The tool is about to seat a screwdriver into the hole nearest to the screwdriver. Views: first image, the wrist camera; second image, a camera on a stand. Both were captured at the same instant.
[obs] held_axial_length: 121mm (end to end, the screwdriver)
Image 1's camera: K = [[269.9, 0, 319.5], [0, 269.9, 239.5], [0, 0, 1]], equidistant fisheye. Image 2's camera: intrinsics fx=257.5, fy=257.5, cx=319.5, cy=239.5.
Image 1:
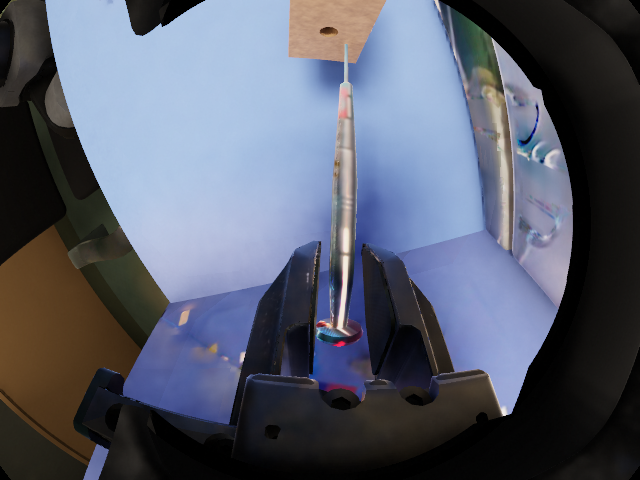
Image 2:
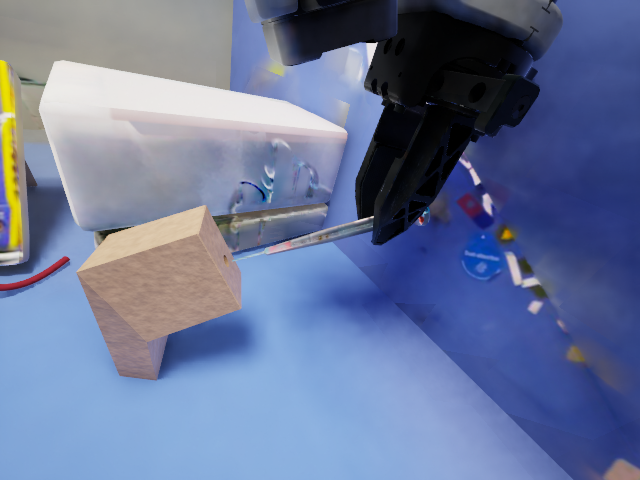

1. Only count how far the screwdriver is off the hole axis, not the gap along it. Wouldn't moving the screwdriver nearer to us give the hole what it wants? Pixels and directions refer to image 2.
Yes
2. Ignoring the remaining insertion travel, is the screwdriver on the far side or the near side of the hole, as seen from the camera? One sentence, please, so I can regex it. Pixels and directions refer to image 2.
It is on the far side.
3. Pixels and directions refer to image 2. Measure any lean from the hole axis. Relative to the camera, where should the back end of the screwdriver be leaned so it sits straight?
Toward the camera
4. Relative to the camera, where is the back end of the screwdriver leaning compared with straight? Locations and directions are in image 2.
Away from the camera
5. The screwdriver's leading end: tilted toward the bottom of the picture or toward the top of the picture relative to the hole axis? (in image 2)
up
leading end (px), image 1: (346, 44)
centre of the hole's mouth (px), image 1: (328, 31)
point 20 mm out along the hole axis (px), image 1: (327, 72)
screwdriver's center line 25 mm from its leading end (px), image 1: (346, 98)
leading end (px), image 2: (232, 260)
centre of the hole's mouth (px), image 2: (226, 260)
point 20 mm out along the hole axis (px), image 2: (262, 248)
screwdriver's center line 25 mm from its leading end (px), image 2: (275, 249)
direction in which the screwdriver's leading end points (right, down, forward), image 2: [-0.95, 0.26, -0.17]
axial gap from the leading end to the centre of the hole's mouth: 0.1 cm
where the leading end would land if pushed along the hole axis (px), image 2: (231, 261)
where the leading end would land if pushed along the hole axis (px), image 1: (346, 43)
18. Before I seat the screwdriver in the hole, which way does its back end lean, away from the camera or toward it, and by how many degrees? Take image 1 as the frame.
Away from the camera, by 5 degrees.
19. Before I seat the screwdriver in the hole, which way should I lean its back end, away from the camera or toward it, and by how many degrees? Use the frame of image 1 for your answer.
Toward the camera, by 5 degrees.
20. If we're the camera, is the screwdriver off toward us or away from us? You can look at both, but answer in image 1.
away from us
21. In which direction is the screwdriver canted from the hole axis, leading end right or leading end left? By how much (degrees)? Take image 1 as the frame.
1 degree left
